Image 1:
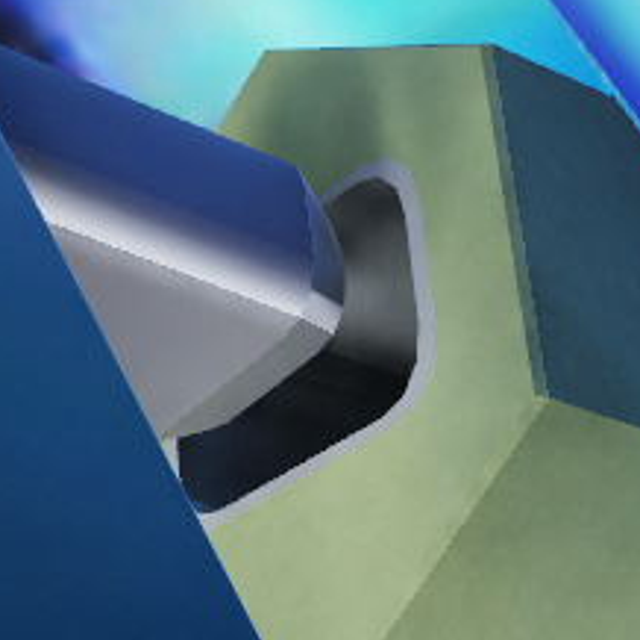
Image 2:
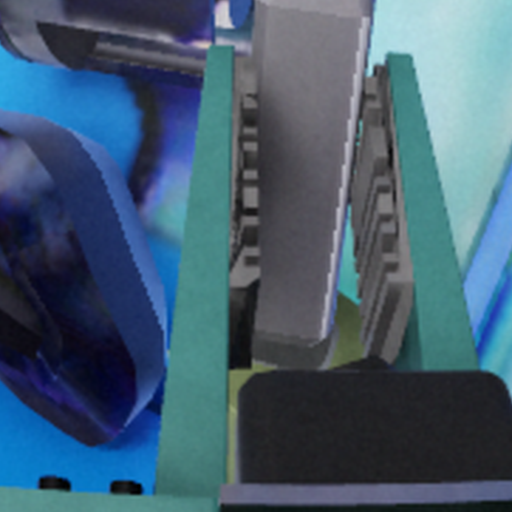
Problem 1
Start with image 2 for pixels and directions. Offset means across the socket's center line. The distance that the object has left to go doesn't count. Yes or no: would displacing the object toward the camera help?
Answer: No

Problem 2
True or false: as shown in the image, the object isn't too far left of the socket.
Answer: True

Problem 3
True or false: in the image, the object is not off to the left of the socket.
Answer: True

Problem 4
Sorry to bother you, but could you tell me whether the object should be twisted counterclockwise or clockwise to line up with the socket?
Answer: Clockwise

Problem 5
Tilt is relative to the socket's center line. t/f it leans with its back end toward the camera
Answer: false

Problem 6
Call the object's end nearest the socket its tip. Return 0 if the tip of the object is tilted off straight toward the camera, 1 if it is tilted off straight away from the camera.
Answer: 0

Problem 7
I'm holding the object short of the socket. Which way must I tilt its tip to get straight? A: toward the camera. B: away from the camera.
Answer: B
